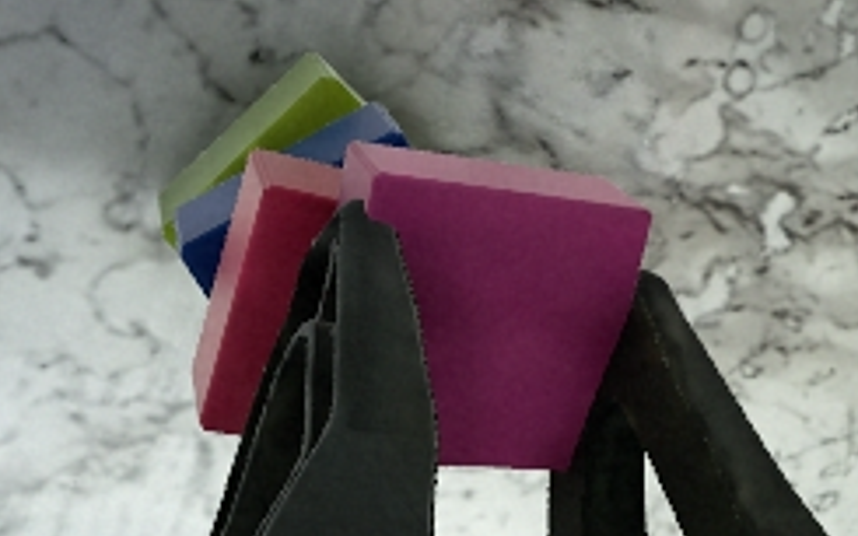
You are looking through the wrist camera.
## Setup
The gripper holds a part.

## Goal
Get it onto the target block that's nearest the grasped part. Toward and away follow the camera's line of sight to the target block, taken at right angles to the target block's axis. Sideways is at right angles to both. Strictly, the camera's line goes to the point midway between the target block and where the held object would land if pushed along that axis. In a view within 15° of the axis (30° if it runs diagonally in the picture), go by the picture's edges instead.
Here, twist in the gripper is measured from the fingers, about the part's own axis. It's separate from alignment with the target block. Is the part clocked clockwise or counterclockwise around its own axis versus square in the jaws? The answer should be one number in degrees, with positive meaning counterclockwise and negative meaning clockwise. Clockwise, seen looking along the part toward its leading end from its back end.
6.9

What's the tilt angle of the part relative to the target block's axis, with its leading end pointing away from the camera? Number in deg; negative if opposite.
2.1

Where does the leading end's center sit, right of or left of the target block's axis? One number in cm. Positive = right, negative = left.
1.13

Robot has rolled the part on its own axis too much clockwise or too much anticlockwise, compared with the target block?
anticlockwise

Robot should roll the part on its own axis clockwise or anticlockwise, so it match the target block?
clockwise

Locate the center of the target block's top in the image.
(365, 338)

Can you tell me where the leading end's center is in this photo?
(454, 288)

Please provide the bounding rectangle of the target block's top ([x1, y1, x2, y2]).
[195, 183, 531, 473]

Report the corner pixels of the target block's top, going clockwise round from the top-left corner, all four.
(265, 183), (531, 244), (453, 473), (195, 433)

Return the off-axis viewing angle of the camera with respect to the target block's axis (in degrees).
26.3°

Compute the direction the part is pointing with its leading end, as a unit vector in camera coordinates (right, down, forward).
[-0.32, -0.32, 0.89]

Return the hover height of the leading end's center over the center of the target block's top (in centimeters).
0.13 cm

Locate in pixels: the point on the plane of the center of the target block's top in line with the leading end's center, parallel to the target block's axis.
(452, 284)

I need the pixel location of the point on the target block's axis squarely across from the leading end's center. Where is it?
(367, 342)

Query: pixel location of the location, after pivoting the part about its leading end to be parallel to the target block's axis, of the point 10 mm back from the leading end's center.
(477, 324)
